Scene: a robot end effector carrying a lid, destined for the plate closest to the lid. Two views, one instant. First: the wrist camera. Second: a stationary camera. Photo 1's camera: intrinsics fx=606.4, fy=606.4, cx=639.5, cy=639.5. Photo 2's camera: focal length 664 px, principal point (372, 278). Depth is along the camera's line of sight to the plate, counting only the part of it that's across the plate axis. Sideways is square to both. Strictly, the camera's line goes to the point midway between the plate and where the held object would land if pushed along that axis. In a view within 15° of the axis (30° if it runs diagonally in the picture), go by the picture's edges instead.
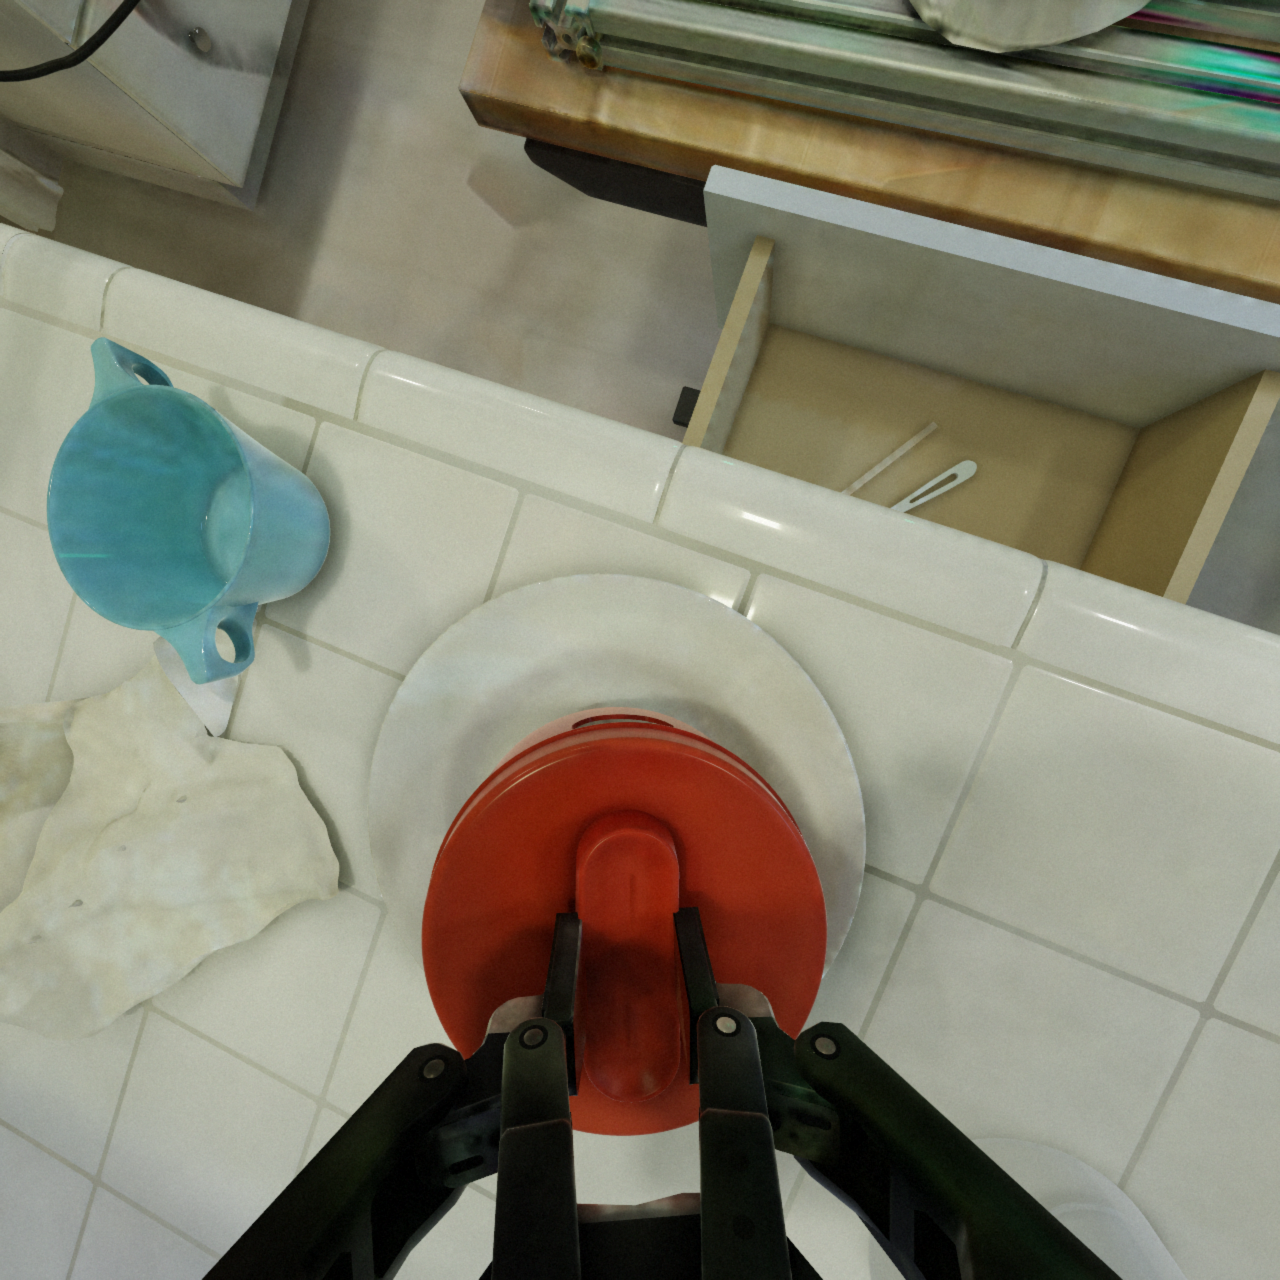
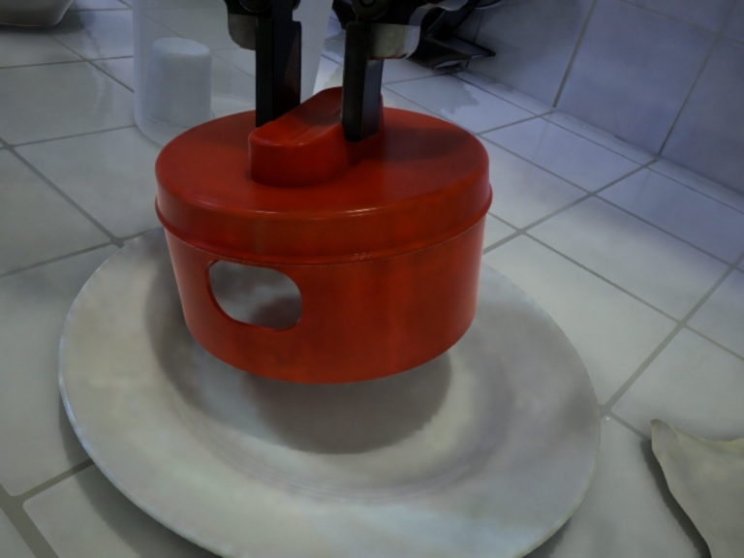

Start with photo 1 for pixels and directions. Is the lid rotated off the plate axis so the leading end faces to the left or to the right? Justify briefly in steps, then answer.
Leading end at (618, 858)
50 mm back along its center line: (624, 923)
If it were straight, that would be at (584, 922)
The difference has a component of 35.1 px to the right
At about 3.3 px/mm, that's 35.1 / 3.3 = 10.6 mm
Its tail end leans asin(10.6 / 50) = 12° that way, so its leading end points to the left
So: left
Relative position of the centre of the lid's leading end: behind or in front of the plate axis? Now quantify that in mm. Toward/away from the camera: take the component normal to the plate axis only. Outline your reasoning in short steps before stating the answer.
Photo 1: leading end at (618, 858), plate at (603, 827)
Photo 2: leading end at (333, 292), plate at (341, 337)
Let g be the gap along the axis, d the offset away from photo 1's camera, and s the offset to the right in photo 1
s ≈ 11.9 mm
In photo 1 it looks 6.1 mm out along the axis: 0.4 g + 0.91 d - 0.05 s = 6.1
In photo 2 it looks 17.0 mm out along the axis: 0.77 g + 0.45 d + 0.45 s = 17.0
Solving: g = 14.6 mm, d = 1.0 mm
So: behind, 1.0 mm
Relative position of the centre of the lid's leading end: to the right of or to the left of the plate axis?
right
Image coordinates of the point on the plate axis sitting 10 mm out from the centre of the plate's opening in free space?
(597, 835)
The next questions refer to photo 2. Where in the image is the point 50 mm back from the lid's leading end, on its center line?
(327, 175)
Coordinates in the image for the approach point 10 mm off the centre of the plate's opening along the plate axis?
(345, 318)
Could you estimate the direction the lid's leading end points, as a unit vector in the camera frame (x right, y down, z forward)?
[0.01, 0.87, 0.49]
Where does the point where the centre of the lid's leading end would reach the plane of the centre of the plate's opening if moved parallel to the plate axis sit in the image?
(326, 319)
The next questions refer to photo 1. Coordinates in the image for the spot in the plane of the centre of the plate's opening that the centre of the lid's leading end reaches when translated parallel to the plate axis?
(626, 845)
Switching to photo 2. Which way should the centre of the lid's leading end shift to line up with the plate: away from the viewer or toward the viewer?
toward
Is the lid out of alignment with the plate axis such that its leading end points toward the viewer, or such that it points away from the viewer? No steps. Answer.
toward
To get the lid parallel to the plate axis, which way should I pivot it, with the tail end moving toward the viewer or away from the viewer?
toward
